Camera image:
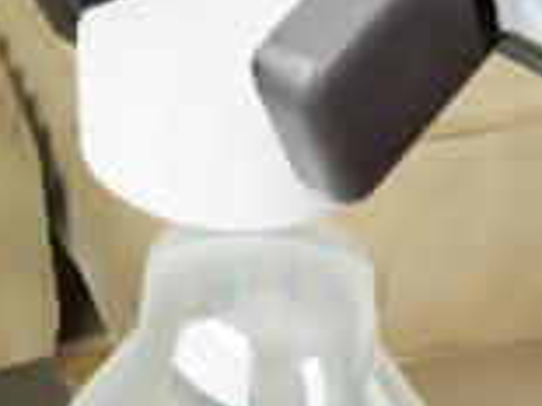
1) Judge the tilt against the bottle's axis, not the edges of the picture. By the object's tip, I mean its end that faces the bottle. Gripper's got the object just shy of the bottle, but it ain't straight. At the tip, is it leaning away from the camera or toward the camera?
Toward
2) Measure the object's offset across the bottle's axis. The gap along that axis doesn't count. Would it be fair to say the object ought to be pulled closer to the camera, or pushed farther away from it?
pulled
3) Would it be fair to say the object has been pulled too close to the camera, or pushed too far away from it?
pushed
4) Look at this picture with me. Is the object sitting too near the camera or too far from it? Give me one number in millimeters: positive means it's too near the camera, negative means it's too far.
-4.6 mm
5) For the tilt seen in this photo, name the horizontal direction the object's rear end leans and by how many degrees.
Right, 2°
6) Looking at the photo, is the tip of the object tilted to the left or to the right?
To the left.
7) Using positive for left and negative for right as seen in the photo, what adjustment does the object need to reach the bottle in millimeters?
-4.2 mm
